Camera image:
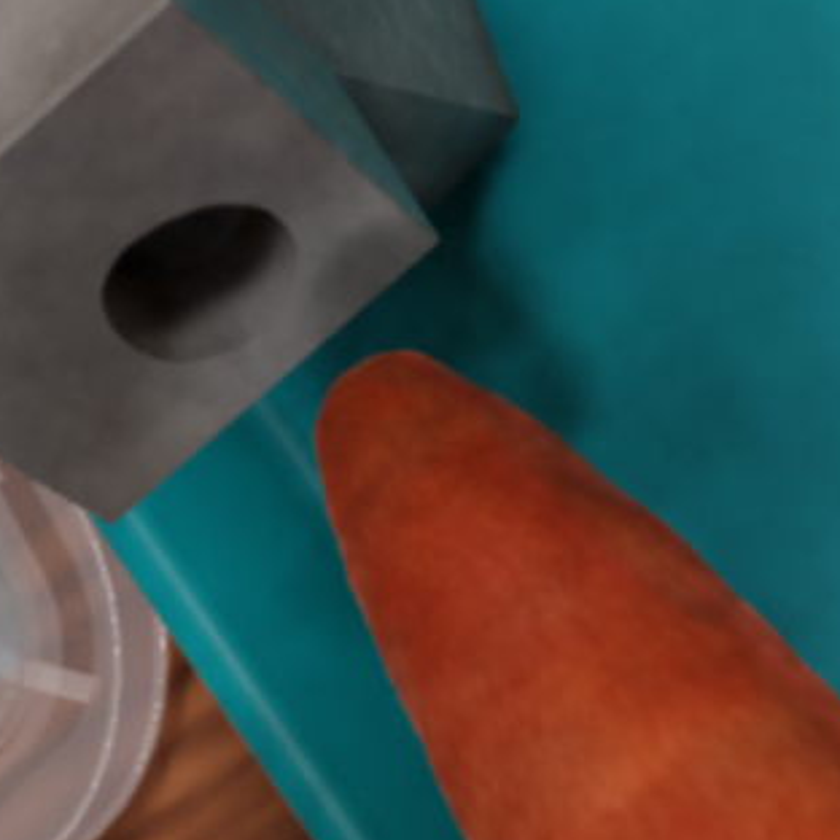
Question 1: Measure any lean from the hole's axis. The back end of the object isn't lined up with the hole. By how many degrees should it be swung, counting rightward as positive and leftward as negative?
-2°
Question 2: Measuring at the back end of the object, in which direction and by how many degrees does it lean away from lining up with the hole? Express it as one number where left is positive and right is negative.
-2°
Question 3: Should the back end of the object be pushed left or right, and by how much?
Left, 2°
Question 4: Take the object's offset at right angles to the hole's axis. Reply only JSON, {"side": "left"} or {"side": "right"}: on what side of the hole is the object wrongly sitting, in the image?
{"side": "right"}
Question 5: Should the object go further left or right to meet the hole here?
left
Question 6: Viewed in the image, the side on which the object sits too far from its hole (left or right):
Right
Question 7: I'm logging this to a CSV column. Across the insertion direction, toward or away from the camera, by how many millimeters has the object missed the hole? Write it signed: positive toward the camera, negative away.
3
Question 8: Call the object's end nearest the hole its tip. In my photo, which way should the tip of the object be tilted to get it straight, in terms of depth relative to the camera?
Toward the camera
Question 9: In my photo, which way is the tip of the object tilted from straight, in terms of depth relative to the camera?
Away from the camera
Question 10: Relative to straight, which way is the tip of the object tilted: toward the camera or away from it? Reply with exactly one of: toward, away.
away
